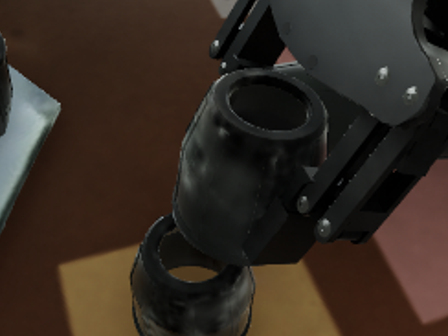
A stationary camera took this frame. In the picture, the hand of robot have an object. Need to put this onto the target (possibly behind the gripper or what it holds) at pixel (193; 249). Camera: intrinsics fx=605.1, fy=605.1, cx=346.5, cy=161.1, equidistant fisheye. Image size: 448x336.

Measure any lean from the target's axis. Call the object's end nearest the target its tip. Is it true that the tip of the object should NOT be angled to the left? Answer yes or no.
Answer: yes
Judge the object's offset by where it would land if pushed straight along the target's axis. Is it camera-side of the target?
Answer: No.
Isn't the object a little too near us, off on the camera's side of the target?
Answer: No
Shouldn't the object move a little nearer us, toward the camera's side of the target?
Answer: Yes
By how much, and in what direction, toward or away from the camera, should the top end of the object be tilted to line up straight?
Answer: 7° toward the camera
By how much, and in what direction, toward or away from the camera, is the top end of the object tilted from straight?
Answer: 7° away from the camera
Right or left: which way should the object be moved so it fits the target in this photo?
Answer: left
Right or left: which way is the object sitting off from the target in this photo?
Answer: right
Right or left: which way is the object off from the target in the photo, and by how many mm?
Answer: Right, 14.5 mm
